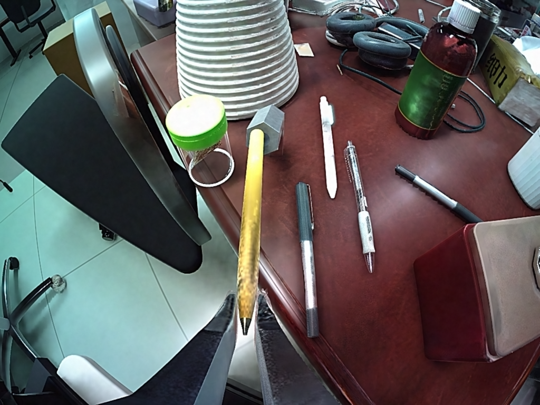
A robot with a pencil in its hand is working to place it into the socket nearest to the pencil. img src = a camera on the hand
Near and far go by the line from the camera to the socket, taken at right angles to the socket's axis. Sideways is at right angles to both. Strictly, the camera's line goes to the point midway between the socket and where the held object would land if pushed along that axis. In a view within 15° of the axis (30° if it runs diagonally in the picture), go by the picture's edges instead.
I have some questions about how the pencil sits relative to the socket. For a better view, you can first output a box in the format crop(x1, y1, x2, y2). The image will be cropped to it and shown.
crop(210, 90, 310, 190)
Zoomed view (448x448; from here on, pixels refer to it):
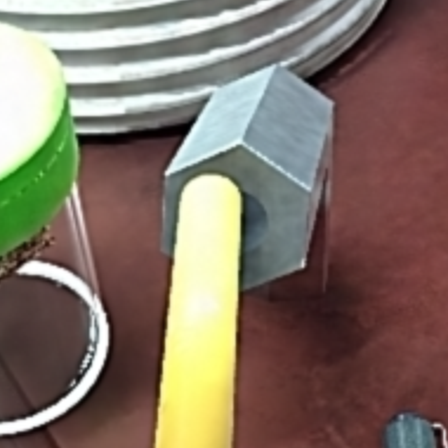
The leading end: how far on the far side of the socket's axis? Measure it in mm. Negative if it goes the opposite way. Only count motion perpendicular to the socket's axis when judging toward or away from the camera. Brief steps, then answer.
Leading end at (211, 200), socket at (234, 221)
Gap along the axis ≈ 2.9 mm
Pushed straight in, it lands at (214, 194)
Its miss has a component of 17.3 px nearer to the camera
Scale that way ≈ 5.74 px/mm
Offset = 17.3 / 5.74 = 3.0 mm
So: -3.0
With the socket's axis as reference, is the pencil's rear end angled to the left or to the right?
Right
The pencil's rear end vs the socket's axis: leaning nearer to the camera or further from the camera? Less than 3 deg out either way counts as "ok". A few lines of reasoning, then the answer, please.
If it were straight, the pencil would be seen about 23° from end-on
It's seen about 33° from end-on
Its rear end leans 33 - 23 = 10° further from the camera, so its leading end points nearer to the camera
So: Further
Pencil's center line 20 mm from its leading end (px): (205, 276)
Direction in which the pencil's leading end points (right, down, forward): [0.00, -0.74, 0.68]
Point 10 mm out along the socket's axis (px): (225, 245)
